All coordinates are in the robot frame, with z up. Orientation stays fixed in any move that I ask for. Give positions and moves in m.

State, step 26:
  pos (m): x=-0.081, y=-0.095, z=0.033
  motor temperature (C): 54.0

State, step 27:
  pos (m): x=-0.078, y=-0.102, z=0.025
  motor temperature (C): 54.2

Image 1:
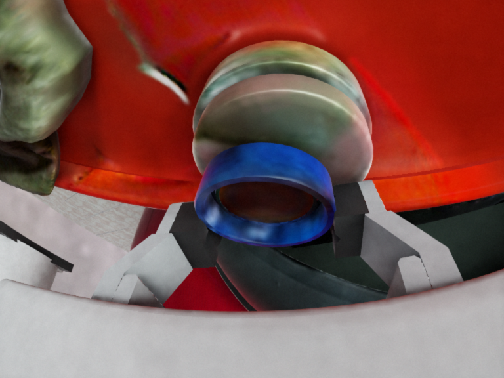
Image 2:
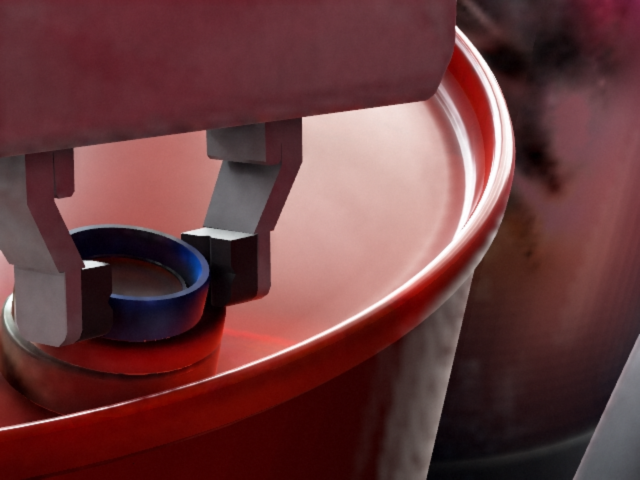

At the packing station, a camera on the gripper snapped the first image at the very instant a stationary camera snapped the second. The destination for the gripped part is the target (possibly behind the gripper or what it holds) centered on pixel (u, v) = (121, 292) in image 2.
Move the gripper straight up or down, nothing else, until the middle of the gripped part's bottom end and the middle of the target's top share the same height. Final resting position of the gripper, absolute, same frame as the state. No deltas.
x=-0.078, y=-0.102, z=0.023
